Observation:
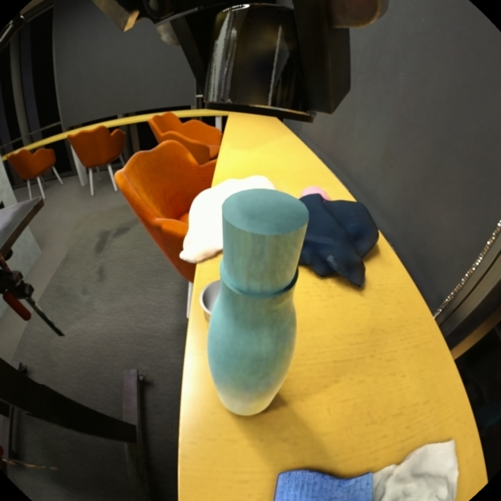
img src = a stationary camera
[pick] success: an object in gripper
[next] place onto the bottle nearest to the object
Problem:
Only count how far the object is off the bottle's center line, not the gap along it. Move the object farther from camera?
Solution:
No
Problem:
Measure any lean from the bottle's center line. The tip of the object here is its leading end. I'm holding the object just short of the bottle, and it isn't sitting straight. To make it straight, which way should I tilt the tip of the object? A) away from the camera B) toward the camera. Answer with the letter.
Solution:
A
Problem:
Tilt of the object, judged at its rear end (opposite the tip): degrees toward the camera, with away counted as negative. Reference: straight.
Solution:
-4°
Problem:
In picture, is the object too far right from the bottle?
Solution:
No
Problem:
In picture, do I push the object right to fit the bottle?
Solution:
Yes
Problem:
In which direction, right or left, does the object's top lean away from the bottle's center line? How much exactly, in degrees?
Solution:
4° right
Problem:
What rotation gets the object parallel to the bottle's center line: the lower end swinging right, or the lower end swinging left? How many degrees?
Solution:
4° right
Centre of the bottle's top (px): (265, 207)
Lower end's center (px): (259, 113)
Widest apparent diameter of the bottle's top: 89 px
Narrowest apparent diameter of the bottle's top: 45 px
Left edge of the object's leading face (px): (206, 109)
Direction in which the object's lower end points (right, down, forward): [-0.13, 0.79, 0.60]
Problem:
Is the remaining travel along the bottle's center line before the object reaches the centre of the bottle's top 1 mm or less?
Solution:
No
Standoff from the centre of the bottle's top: 3.20 cm
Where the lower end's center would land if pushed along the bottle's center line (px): (254, 195)
